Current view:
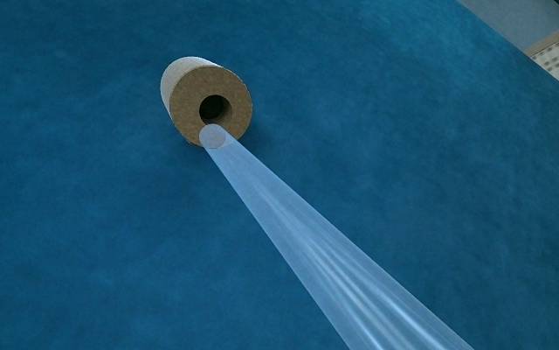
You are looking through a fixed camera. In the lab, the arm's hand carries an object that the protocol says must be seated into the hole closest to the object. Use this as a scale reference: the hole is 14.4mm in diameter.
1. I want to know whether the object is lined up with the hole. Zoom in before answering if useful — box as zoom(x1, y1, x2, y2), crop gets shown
zoom(150, 60, 310, 220)
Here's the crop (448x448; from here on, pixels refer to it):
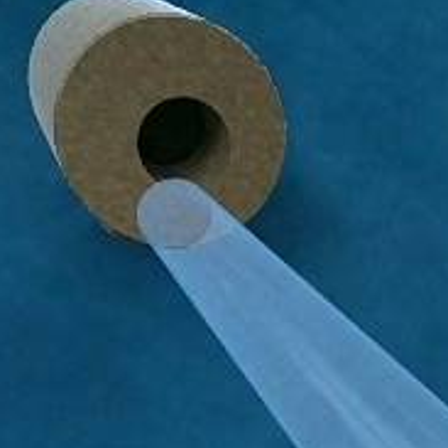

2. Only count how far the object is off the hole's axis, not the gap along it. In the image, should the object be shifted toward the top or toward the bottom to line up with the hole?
Toward the top

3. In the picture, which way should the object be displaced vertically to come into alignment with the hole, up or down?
Up

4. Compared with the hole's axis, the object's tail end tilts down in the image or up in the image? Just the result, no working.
up

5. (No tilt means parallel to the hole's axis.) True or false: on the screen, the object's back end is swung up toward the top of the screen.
True

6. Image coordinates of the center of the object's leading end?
(176, 215)

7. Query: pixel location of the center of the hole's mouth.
(186, 146)

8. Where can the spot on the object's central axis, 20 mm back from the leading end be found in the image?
(227, 272)

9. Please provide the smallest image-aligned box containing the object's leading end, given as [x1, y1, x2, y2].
[137, 179, 211, 249]

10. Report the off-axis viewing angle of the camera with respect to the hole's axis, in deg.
24.2

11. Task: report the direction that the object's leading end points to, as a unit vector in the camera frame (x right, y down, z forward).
[-0.57, -0.49, 0.66]

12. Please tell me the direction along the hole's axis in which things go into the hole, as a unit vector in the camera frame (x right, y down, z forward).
[-0.56, -0.55, 0.62]

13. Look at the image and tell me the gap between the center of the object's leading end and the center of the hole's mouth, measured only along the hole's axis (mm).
9

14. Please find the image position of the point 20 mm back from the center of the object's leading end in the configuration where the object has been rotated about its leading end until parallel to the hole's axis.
(228, 282)

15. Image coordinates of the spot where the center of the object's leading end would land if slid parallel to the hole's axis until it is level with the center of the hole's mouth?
(158, 192)
